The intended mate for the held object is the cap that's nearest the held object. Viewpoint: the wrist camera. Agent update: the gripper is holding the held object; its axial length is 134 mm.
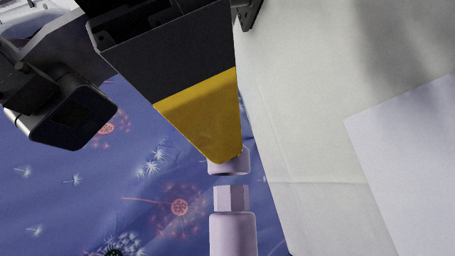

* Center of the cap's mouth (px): (229, 174)
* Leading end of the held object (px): (230, 185)
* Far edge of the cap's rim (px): (229, 175)
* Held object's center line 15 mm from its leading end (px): (232, 218)
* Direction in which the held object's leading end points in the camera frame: [-0.04, -0.96, 0.29]
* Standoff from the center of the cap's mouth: 5.9 mm
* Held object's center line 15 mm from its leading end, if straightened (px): (232, 218)
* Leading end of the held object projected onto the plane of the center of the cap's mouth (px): (230, 173)
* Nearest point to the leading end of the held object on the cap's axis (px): (229, 186)
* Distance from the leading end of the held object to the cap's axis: 2.4 mm
